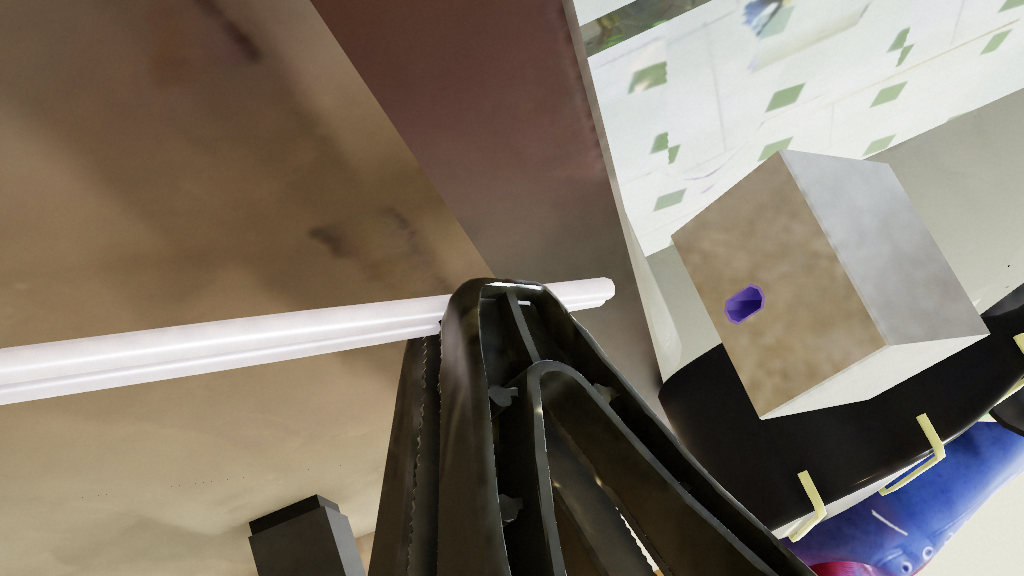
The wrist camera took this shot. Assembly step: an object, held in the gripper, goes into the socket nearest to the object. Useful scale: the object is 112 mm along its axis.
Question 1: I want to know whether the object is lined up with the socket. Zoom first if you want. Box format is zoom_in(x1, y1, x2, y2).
zoom_in(420, 120, 770, 470)
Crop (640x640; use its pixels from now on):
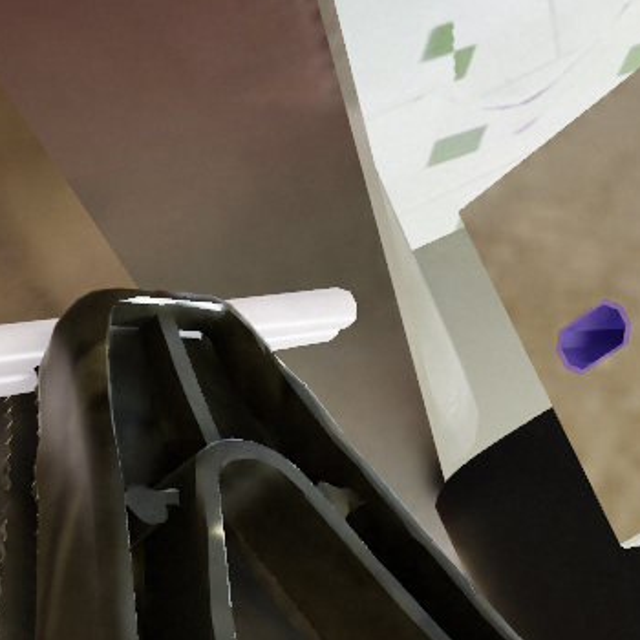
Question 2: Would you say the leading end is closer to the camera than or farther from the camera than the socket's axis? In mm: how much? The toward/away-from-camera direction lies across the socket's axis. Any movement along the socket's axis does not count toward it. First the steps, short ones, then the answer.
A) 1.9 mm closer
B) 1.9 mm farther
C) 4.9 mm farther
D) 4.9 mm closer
Leading end at [333, 314], socket at [592, 336]
Gap along the axis ≈ 32.1 mm
Pushed straight in, it lands at [573, 307]
Its miss has a component of 18.2 px farther from the camera
Scale that way ≈ 9.43 px/mm
Offset = 18.2 / 9.43 = 1.9 mm
Answer: B
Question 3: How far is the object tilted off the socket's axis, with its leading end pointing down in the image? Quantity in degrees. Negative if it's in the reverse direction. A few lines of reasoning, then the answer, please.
Leading end at [333, 314]
30 mm back along its center line: [45, 354]
If it were straight, that would be at [32, 323]
The difference has a component of 32.1 px down in the image
At about 15.0 px/mm, that's 32.1 / 15.0 = 2.1 mm
Its back end leans asin(2.1 / 30) = 4° that way, so its leading end points up in the image
Answer: -4
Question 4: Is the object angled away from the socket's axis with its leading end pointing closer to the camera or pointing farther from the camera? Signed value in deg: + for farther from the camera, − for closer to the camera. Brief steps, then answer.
If it were straight, the object would be seen about 42° from end-on
It's seen about 40° from end-on
Its back end leans 42 - 40 = 2° closer to the camera, so its leading end points farther from the camera
Answer: 2
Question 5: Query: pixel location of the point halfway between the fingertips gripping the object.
[100, 343]
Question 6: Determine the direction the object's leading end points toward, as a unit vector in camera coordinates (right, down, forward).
[0.70, -0.09, 0.71]
